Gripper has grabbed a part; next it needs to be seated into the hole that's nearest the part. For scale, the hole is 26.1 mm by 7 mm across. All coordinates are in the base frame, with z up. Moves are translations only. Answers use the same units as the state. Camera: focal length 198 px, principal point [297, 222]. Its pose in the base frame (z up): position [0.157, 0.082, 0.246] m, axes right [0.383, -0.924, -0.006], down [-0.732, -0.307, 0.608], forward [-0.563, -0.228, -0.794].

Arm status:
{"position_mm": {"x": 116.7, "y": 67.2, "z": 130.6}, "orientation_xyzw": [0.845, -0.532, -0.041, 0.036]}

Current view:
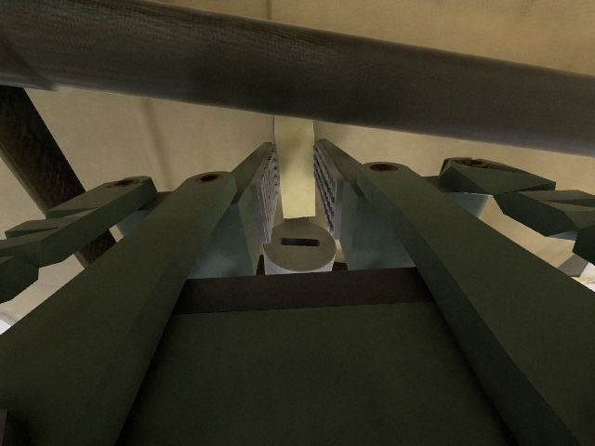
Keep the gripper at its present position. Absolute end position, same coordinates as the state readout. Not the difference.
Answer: {"x": 116.7, "y": 67.2, "z": 130.6}

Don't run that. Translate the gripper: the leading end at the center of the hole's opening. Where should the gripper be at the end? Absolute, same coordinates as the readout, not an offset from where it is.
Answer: {"x": 108.9, "y": 63.6, "z": 147.4}

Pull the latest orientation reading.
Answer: [0.845, -0.532, -0.041, 0.036]
